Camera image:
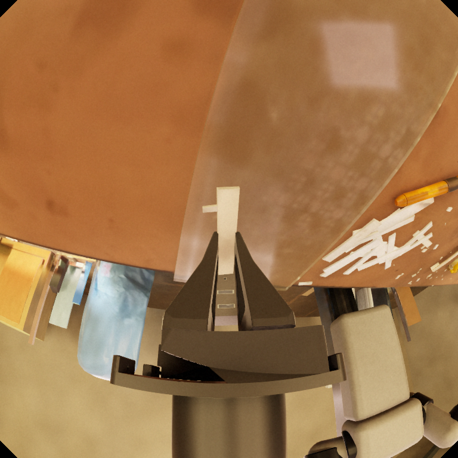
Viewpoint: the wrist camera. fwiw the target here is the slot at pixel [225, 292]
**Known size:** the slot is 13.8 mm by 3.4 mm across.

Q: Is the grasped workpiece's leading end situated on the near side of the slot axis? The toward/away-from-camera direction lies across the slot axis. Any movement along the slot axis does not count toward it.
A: no
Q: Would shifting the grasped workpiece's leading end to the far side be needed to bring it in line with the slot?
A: no
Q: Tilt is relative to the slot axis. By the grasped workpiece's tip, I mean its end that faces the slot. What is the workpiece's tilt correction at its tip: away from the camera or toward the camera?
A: The tip needs 5° away from the camera.
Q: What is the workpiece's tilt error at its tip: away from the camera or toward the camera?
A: The tip is off by 5° toward the camera.
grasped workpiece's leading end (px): x=225, y=273
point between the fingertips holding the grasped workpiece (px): x=226, y=236
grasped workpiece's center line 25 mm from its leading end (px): x=225, y=254
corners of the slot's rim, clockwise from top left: x=218, y=290, x=232, y=290, x=233, y=293, x=218, y=293
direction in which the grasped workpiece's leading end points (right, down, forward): [-0.02, 0.72, 0.70]
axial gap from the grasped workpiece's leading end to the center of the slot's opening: 26.1 mm
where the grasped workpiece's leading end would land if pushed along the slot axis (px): x=225, y=286
